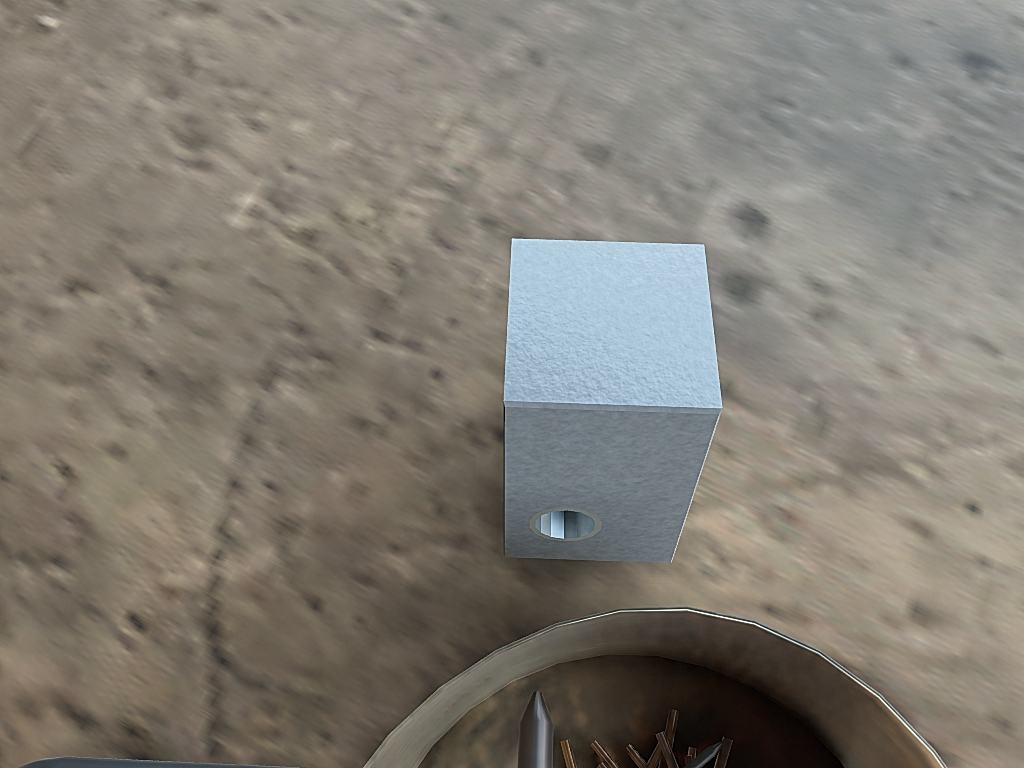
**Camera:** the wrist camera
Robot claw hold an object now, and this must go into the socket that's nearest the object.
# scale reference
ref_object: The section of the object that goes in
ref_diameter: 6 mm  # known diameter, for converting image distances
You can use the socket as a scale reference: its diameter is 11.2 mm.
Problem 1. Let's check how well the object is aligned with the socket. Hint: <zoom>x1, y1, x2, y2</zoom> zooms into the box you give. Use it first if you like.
<zoom>300, 378, 690, 768</zoom>
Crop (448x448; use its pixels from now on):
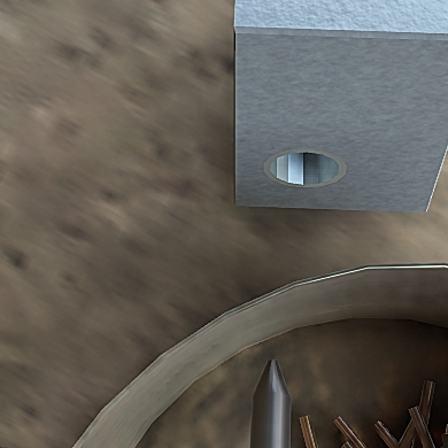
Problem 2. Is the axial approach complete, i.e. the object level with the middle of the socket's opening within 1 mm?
No
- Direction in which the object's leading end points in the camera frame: [0.05, -0.80, 0.60]
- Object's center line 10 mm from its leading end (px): [270, 429]
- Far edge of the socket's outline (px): [304, 184]
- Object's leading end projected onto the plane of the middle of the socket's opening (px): [276, 189]
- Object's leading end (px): [272, 361]
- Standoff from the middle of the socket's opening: 28.8 mm
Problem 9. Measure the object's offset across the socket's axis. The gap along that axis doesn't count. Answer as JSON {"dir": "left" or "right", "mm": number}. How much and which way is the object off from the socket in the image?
{"dir": "left", "mm": 4.7}
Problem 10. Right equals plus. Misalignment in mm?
-4.7 mm
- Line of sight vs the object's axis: 71°
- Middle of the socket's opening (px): [304, 168]
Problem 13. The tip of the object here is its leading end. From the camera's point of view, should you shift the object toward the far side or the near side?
The near side
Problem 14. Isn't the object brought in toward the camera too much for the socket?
No
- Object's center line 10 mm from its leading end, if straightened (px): [271, 429]
